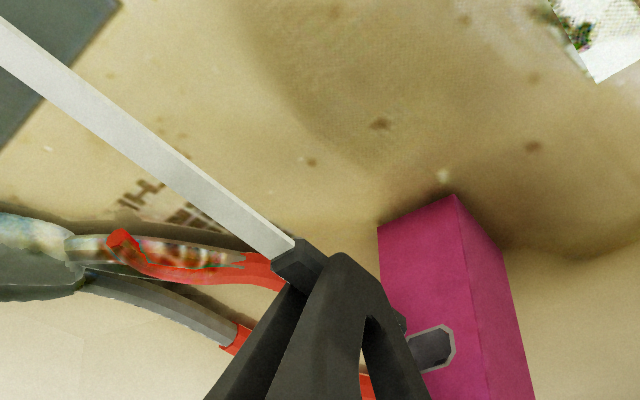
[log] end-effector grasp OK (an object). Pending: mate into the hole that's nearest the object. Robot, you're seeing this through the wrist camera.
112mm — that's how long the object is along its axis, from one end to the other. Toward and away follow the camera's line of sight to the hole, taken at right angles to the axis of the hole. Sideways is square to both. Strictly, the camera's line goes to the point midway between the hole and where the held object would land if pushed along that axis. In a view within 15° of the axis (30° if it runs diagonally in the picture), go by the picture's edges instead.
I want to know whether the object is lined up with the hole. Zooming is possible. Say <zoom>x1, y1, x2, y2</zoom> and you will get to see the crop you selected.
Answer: <zoom>350, 260, 480, 390</zoom>
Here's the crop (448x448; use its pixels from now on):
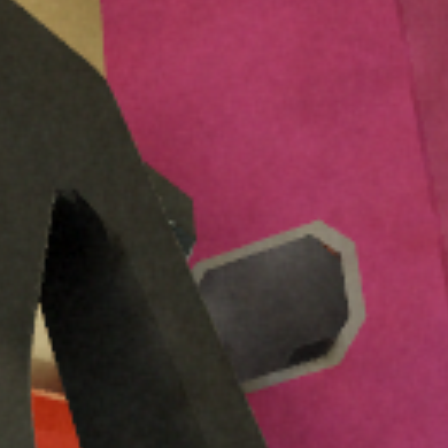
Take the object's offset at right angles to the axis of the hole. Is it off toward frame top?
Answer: No
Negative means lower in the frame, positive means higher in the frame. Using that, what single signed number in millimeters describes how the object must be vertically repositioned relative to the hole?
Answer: +2.1 mm
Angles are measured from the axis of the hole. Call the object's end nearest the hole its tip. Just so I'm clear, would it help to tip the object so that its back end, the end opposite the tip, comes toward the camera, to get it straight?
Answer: Yes
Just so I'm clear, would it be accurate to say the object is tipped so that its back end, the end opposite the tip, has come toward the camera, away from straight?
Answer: No
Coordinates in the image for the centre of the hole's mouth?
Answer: (264,311)
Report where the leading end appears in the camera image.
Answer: (150,253)
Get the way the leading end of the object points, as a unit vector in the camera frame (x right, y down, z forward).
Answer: [0.65, 0.54, 0.54]
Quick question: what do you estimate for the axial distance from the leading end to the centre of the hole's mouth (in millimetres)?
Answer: 13.3 mm
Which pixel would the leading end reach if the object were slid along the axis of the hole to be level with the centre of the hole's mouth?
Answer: (247,337)
